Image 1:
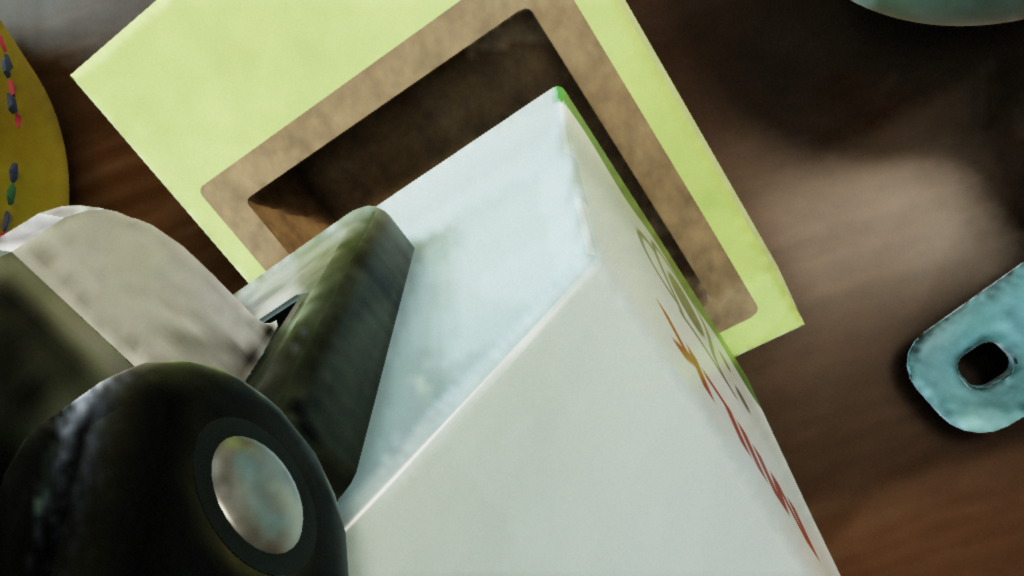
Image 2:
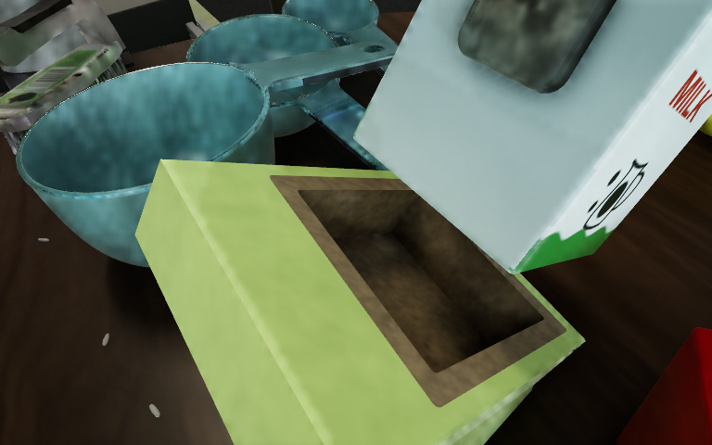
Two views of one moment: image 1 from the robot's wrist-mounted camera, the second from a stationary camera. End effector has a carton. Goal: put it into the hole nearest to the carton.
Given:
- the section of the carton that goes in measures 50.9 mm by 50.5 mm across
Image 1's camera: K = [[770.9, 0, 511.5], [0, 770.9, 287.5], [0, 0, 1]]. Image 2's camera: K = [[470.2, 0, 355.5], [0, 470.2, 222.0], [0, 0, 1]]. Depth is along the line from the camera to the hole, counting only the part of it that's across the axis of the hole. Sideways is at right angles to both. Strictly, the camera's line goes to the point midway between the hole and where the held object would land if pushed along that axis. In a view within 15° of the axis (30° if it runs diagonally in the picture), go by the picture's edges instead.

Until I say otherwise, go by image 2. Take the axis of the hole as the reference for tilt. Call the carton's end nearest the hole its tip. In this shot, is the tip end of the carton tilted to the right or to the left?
It's tilted to the right.

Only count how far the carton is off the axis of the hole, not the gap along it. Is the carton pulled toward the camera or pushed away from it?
pushed

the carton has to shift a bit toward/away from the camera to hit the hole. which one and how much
toward, 8 mm

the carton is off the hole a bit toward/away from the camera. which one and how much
away, 8 mm

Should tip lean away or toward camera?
away
